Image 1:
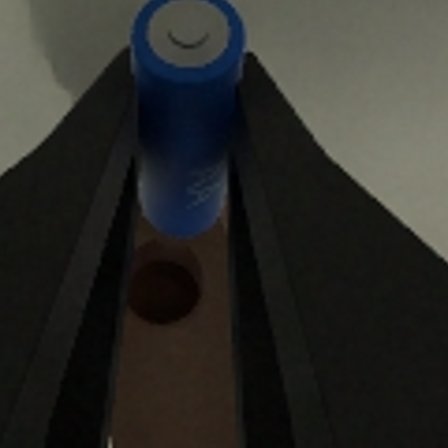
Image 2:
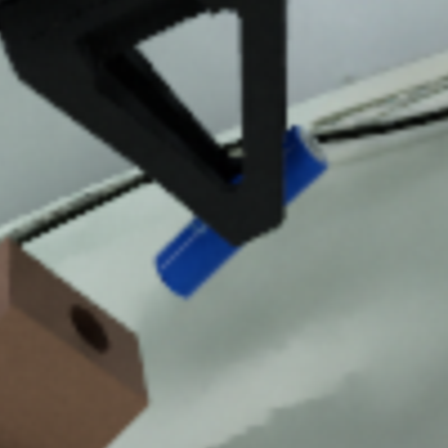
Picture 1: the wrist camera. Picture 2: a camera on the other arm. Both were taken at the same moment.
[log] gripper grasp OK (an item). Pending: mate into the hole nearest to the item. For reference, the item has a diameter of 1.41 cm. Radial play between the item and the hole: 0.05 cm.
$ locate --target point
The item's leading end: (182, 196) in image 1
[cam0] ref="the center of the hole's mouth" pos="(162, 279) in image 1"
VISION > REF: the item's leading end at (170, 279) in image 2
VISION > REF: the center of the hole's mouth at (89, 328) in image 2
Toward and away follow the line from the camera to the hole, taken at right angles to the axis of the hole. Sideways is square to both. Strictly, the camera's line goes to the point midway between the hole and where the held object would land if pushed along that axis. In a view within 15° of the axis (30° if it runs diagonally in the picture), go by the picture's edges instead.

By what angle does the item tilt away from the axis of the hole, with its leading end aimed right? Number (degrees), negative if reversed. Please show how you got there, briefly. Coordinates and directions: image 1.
Leading end at (182, 196)
50 mm back along its center line: (188, 27)
If it were straight, that would be at (192, 25)
The difference has a component of 3.5 px left
At about 8.22 px/mm, that's 3.5 / 8.22 = 0.4 mm
Its tail end leans asin(0.4 / 50) = 0° that way
Answer: 0
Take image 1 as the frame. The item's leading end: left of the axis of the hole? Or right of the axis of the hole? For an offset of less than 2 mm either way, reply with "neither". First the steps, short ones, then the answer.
Leading end at (182, 196), hole at (162, 279)
Gap along the axis ≈ 25.6 mm
Pushed straight in, it lands at (179, 252)
Its miss has a component of 15.7 px right
Scale that way ≈ 5.31 px/mm
Offset = 15.7 / 5.31 = 3.0 mm
Answer: right
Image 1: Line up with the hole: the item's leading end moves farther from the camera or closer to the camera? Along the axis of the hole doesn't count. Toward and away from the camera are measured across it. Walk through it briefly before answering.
Image 1: leading end at (182, 196), hole at (162, 279)
Image 2: leading end at (170, 279), hole at (89, 328)
Let g be the gap along the axis, d the offset away from image 1's camera, and s the offset to the right in image 1
s ≈ 3.0 mm
In image 1 it looks 12.4 mm out along the axis: 0.3 g + 0.95 d - 0.03 s = 12.4
In image 2 it looks 23.0 mm out along the axis: 0.92 g + 0.1 d - 0.37 s = 23.0
Solving: g = 25.7 mm, d = 5.0 mm
Answer: closer
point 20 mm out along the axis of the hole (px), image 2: (142, 275)
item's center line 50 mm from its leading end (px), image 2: (314, 143)
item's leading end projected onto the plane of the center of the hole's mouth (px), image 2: (101, 346)
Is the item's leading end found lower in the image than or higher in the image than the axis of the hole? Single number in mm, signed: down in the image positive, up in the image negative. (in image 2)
5.6
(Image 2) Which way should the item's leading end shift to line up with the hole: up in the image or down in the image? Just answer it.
up
